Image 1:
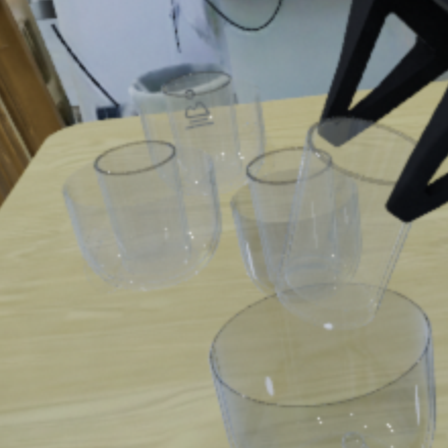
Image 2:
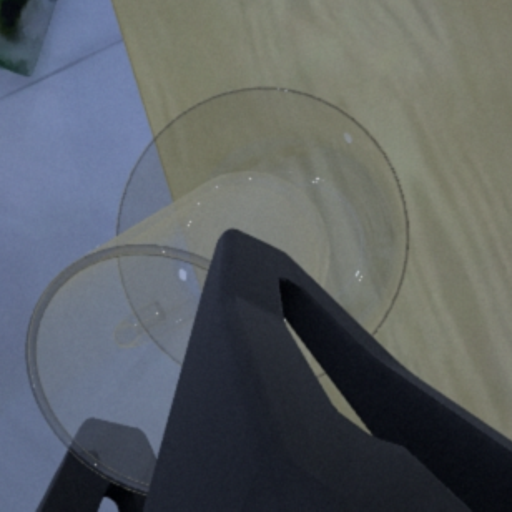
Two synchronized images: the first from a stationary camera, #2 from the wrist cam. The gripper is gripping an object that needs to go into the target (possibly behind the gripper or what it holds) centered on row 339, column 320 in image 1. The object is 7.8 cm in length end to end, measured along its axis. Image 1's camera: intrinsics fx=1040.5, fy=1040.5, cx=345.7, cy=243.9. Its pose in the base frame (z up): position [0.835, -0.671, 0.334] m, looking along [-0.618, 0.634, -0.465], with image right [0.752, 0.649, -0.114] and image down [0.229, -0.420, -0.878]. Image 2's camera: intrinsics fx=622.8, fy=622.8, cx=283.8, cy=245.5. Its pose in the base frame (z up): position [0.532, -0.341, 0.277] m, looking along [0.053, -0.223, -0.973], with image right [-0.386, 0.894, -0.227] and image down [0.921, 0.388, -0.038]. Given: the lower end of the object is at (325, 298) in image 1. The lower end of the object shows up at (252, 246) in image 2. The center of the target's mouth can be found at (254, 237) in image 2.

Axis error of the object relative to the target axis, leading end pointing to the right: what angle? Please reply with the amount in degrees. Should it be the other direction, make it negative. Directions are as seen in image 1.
-20
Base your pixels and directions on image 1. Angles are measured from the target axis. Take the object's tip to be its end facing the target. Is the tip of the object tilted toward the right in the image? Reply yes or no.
no
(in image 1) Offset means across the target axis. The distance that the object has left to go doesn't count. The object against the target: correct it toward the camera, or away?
toward the camera
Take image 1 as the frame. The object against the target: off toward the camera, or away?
away
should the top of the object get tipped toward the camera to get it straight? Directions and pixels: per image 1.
no
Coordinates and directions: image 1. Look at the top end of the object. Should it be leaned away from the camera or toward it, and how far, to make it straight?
Away from the camera, 7 degrees
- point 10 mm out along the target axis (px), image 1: (317, 320)
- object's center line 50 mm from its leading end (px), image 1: (353, 205)
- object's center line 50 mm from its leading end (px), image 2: (202, 318)
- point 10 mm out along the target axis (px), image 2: (245, 235)
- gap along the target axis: 18.9 mm
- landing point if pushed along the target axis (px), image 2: (268, 248)
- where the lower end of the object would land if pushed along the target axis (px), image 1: (331, 334)
